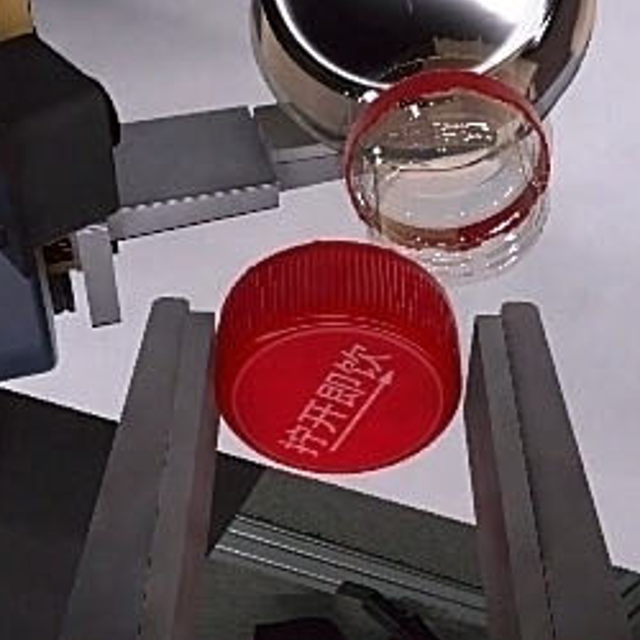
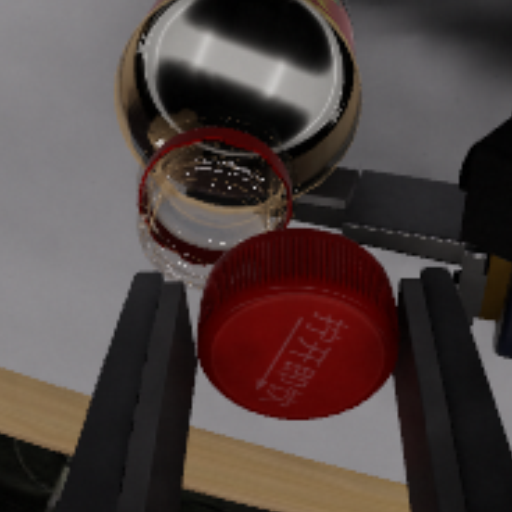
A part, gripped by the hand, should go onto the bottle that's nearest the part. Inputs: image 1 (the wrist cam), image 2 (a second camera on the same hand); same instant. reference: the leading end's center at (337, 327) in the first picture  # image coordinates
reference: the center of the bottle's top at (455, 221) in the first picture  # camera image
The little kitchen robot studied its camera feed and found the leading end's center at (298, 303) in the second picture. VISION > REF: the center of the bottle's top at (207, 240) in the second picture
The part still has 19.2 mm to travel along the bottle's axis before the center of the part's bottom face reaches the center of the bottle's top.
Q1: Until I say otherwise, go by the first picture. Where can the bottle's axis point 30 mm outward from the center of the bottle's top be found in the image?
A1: (482, 380)
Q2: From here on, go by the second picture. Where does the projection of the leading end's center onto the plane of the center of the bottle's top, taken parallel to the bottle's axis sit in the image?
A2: (299, 231)
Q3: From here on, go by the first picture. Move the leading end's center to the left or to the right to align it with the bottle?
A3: right
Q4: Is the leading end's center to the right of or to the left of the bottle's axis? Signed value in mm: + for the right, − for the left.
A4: -16.9
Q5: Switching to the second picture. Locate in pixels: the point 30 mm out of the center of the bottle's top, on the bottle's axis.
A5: (184, 362)
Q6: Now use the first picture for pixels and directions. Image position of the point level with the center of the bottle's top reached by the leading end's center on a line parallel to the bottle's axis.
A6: (334, 232)
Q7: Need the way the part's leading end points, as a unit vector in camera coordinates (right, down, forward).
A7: [0.01, -0.62, 0.79]
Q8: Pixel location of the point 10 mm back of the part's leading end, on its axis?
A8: (337, 387)
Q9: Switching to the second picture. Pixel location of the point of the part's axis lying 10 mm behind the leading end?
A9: (297, 349)
